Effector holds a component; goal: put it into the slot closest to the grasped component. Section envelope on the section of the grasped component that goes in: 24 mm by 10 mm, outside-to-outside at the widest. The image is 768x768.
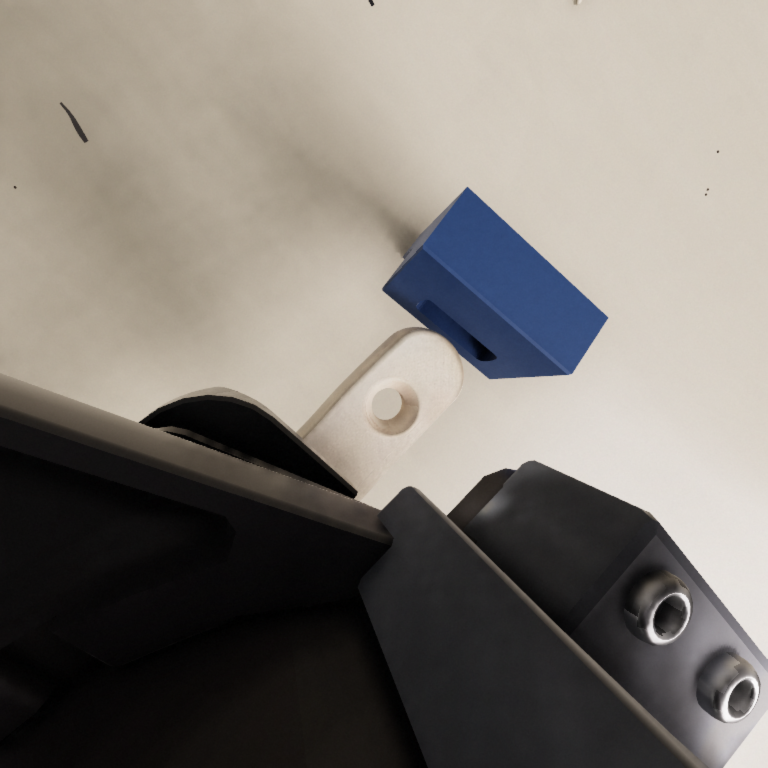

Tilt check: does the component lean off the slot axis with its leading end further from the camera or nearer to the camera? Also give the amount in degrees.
Nearer, 2°
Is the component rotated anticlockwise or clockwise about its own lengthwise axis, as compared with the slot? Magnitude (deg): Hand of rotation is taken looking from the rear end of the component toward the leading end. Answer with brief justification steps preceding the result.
Across its leading end, its midline runs from (433, 325) to (461, 359)
Matched to the slot, that would run from (431, 326) to (462, 359)
So it's rolled about 8° clockwise
Answer: Clockwise, 8°
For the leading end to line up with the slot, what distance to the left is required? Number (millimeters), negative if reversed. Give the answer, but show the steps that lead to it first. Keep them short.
Leading end at (447, 343), slot at (455, 332)
Gap along the axis ≈ 3.1 mm
Pushed straight in, it lands at (453, 334)
Its miss has a component of 0.2 px to the left
Scale that way ≈ 3.73 px/mm
Offset = 0.2 / 3.73 = 0.1 mm
Answer: -0.1
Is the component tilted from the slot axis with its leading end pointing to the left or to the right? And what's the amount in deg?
Right, 9°
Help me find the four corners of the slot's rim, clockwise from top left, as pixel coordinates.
(413, 306), (426, 297), (500, 359), (480, 362)
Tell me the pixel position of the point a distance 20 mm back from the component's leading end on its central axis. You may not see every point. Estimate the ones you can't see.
(395, 395)
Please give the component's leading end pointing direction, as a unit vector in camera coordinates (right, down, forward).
[0.70, -0.70, 0.11]
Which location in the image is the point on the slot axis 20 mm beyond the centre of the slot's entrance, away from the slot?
(412, 392)
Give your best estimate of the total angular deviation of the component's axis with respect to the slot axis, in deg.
9°
